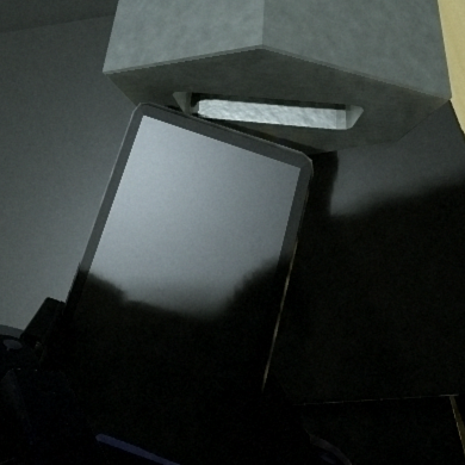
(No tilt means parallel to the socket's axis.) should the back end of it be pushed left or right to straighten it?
right
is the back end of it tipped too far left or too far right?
left
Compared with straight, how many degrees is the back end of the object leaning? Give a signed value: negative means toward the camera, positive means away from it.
+9°
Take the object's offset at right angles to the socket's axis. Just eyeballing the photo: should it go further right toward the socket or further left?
It should go further right.
